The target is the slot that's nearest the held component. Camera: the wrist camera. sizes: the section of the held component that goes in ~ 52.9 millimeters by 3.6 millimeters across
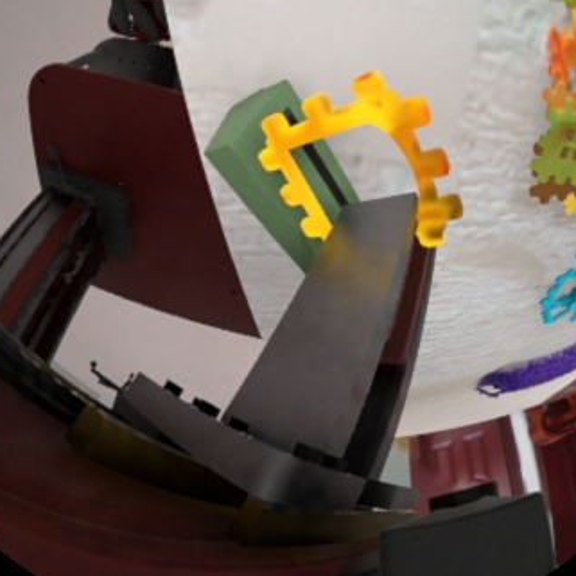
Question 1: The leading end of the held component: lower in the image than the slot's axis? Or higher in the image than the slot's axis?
Lower
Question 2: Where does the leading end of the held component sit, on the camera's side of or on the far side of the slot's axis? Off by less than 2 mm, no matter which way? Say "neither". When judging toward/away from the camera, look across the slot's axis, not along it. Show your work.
Leading end at (285, 196), slot at (321, 168)
Gap along the axis ≈ 8.7 mm
Pushed straight in, it lands at (266, 199)
Its miss has a component of 58.9 px towards the camera
Scale that way ≈ 1.59 px/mm
Offset = 58.9 / 1.59 = 37.0 mm
So: Camera's side
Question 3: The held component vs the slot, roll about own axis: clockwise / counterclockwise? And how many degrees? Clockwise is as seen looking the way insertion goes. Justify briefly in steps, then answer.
Across its leading end, its midline runs from (258, 153) to (309, 235)
Matched to the slot, that would run from (254, 158) to (312, 229)
So it's rolled about 9° clockwise
So: Clockwise, 9 degrees
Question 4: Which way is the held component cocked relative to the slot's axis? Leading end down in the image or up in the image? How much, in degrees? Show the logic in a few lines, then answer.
Leading end at (285, 196)
50 mm back along its center line: (432, 162)
If it were straight, that would be at (435, 176)
The difference has a component of 13.6 px up in the image
At about 4.02 px/mm, that's 13.6 / 4.02 = 3.4 mm
Its back end leans asin(3.4 / 50) = 4° that way, so its leading end points down in the image
So: Down, 4 degrees
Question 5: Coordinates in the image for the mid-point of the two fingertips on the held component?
(390, 227)
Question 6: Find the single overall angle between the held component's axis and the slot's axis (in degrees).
4 degrees
